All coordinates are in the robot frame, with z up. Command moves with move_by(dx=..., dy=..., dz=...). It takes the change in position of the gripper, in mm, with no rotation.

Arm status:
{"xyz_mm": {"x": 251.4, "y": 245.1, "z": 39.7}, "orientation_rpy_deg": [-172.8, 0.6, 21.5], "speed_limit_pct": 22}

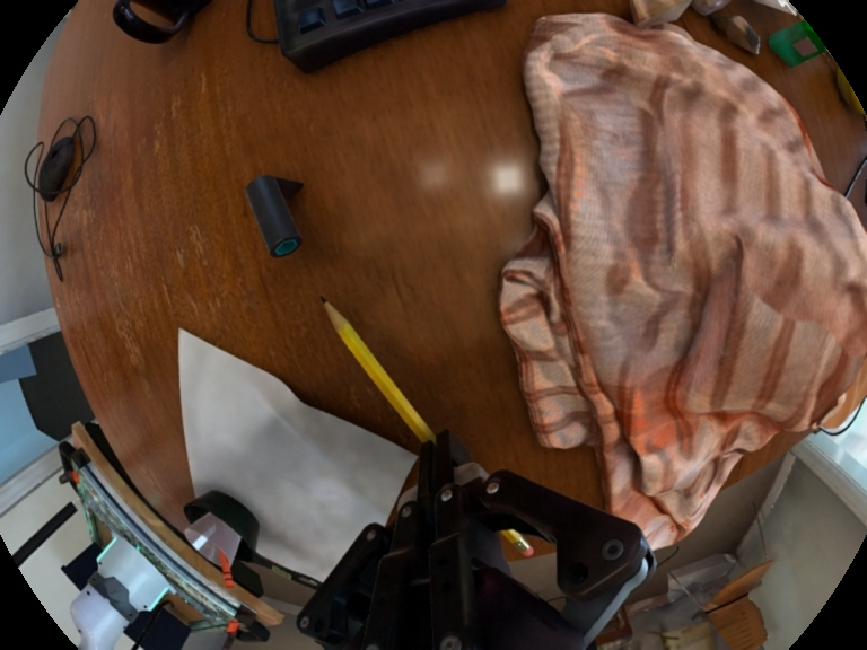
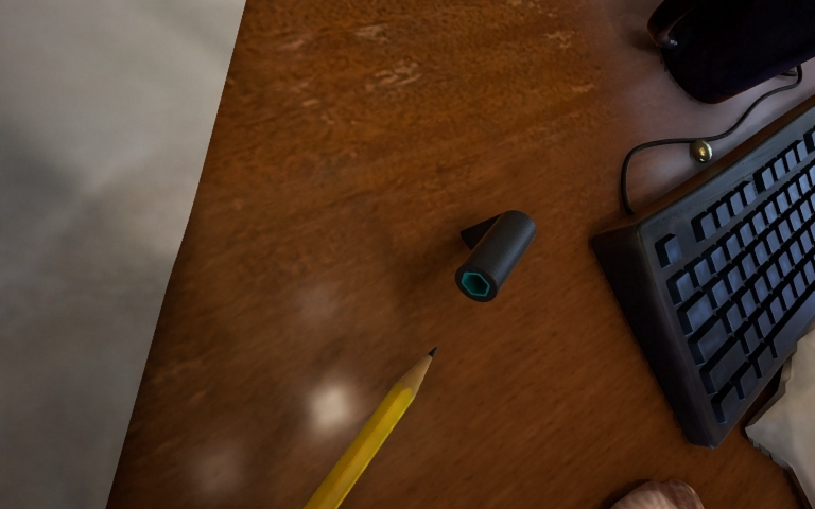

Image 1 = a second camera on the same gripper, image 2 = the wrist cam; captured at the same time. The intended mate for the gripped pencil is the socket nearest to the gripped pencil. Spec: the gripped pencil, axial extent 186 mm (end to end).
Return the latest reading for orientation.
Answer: [-172.8, 0.6, 21.5]
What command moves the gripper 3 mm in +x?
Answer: move_by(dx=3.0, dy=0.0, dz=0.0)
